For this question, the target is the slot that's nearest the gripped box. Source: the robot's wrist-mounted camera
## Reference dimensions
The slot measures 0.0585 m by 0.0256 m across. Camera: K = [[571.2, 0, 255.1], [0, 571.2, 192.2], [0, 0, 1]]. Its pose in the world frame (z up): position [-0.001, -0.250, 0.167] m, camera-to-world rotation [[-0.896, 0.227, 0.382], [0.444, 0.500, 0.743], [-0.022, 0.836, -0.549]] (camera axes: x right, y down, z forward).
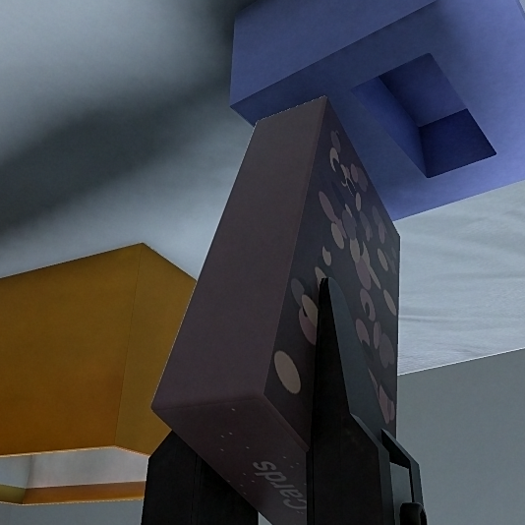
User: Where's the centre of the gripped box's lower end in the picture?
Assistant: [331, 181]

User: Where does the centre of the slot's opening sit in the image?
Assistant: [428, 124]

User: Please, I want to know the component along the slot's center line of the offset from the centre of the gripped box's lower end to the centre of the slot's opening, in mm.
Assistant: 25.7

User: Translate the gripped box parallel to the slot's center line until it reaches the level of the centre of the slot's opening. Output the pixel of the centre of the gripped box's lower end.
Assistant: [327, 115]

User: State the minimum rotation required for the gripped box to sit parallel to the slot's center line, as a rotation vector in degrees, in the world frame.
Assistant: [-19, -2, 0]

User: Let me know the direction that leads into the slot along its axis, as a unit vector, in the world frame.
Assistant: [0.00, 0.00, -1.00]

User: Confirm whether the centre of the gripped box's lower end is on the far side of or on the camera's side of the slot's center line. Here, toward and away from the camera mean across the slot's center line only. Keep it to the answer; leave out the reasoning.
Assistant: Camera's side

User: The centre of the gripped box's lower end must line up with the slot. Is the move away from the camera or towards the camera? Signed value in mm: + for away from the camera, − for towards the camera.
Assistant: 11.6

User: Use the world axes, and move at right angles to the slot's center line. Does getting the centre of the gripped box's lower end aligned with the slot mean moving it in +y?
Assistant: Yes

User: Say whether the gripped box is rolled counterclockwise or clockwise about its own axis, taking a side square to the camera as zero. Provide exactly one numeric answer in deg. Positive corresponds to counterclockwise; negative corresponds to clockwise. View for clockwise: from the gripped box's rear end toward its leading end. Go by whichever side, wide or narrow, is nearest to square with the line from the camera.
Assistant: 32

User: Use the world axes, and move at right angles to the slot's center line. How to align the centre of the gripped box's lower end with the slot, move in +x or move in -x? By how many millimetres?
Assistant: 28.2 mm -x

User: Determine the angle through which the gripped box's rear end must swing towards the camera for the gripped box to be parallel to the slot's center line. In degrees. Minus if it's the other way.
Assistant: -18

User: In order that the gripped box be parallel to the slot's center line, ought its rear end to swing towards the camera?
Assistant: No

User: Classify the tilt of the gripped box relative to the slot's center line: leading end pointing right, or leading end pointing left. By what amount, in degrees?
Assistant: 6 degrees right

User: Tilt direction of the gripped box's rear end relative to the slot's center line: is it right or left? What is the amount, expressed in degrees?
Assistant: 6 degrees left

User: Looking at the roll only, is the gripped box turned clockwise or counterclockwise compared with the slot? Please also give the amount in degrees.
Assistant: 6 degrees clockwise

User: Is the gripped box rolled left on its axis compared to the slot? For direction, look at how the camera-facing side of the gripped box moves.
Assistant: No

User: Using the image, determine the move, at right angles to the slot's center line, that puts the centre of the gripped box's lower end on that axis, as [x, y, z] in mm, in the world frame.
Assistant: [-28.2, 17.7, 0.0]

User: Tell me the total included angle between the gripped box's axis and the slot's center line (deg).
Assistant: 19
